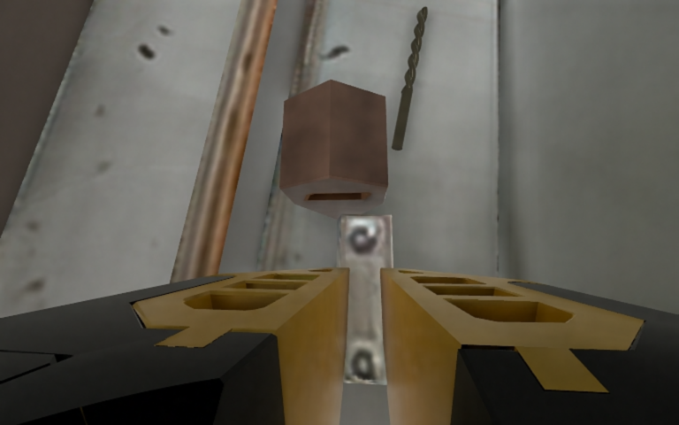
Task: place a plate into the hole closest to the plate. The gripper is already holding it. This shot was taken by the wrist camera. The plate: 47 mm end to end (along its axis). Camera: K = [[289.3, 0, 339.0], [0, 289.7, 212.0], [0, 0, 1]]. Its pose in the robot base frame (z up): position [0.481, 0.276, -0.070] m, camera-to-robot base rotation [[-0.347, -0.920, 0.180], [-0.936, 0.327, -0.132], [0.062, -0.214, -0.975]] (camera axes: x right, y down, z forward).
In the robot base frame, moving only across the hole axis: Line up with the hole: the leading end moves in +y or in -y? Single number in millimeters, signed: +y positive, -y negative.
8.0
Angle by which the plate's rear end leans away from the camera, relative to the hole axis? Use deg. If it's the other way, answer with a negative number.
-1
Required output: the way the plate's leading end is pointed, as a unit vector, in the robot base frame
[0.93, -0.36, -0.02]
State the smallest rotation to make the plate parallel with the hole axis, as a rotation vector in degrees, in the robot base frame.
[0, -1, 0]
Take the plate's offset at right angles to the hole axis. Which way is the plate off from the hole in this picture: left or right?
right
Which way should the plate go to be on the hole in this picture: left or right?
left
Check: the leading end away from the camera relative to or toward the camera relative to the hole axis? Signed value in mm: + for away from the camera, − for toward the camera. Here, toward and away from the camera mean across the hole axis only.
2.7
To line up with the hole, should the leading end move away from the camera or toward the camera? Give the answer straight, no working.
Toward
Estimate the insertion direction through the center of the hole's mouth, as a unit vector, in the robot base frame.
[0.93, -0.35, 0.00]
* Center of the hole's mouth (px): (336, 196)
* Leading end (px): (363, 215)
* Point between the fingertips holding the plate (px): (363, 286)
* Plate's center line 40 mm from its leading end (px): (364, 359)
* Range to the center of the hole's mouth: 8.7 cm
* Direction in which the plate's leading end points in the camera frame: [0.01, -0.97, 0.24]
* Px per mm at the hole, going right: 3.3
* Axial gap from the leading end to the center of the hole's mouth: 5.0 mm
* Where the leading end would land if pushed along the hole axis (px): (363, 199)
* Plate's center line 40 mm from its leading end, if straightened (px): (365, 358)
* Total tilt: 1 degree
